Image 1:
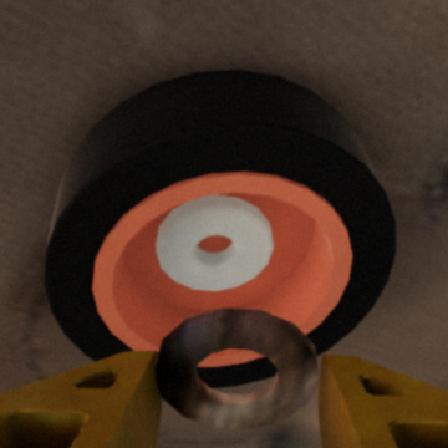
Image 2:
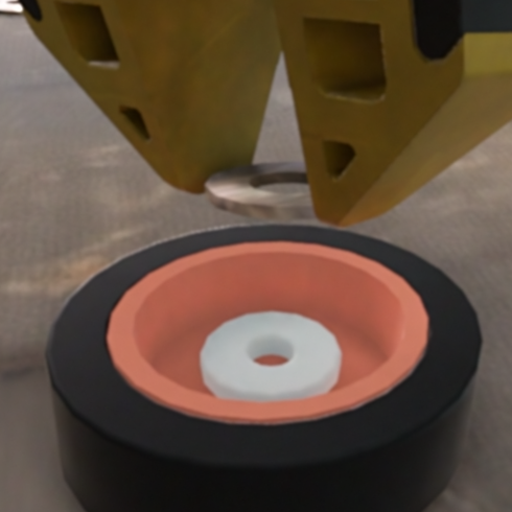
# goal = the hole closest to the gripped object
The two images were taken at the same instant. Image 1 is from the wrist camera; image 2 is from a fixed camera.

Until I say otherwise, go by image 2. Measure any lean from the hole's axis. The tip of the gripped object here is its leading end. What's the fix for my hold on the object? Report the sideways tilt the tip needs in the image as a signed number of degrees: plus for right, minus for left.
-1.7°

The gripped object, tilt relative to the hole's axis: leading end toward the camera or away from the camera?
toward

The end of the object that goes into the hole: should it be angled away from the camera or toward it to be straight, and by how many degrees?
Away from the camera, 9.6°

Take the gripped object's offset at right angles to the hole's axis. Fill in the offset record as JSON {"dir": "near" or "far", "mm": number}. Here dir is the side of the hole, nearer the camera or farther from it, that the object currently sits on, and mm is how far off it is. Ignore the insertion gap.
{"dir": "far", "mm": 2.5}

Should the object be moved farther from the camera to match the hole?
No

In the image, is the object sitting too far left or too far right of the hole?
Right
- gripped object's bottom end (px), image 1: [236, 367]
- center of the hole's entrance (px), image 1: [223, 284]
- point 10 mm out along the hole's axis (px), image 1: [228, 325]
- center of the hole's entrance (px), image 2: [271, 315]
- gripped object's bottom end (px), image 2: [290, 194]
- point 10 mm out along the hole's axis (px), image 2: [272, 264]
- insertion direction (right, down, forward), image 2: [-0.06, 0.88, 0.46]
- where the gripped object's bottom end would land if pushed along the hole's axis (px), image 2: [286, 307]
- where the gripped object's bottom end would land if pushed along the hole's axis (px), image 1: [224, 271]
